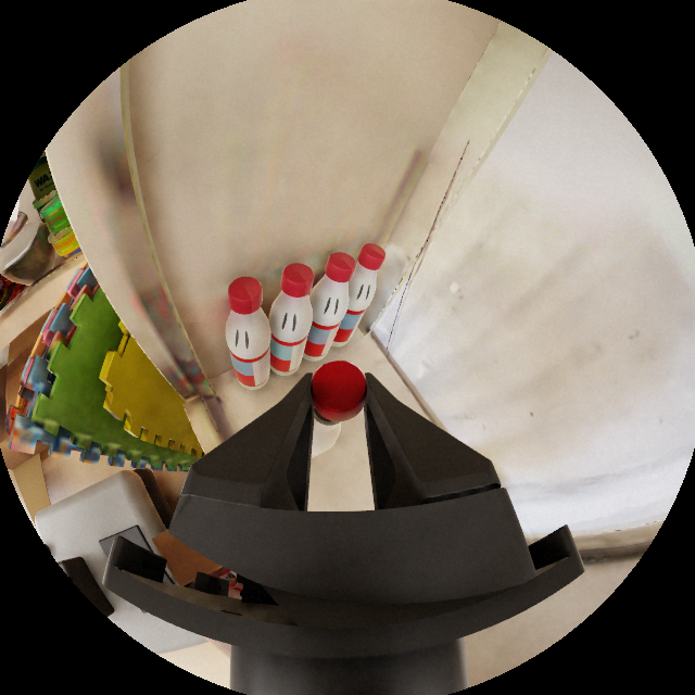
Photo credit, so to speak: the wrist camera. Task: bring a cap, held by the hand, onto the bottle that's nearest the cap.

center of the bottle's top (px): (328, 407)
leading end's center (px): (338, 395)
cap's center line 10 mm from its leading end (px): (338, 388)
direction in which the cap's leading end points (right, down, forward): [-0.03, 0.52, 0.85]
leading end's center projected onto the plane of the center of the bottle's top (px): (328, 409)

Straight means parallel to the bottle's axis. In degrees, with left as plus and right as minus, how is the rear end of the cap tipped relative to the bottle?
+15°

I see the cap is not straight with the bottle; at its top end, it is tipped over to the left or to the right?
It is tipped to the left.
